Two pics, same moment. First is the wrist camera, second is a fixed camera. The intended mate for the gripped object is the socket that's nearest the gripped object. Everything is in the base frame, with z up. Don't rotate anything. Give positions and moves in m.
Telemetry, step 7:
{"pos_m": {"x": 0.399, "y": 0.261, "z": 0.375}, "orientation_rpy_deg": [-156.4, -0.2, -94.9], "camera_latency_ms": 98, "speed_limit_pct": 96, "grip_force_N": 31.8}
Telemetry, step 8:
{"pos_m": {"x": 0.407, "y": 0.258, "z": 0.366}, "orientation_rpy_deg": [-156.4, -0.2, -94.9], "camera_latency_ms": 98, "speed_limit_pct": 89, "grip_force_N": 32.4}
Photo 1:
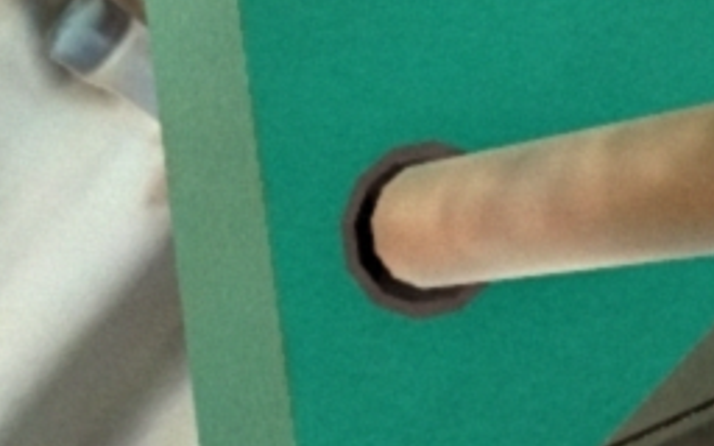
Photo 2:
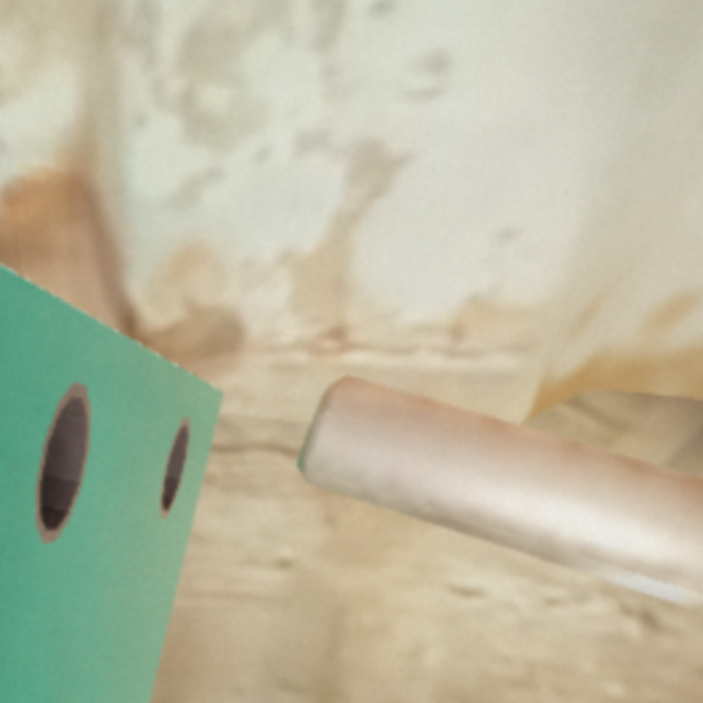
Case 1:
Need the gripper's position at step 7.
{"x": 0.399, "y": 0.261, "z": 0.375}
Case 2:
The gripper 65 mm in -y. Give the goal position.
{"x": 0.407, "y": 0.193, "z": 0.366}
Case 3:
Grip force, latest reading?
32.4 N
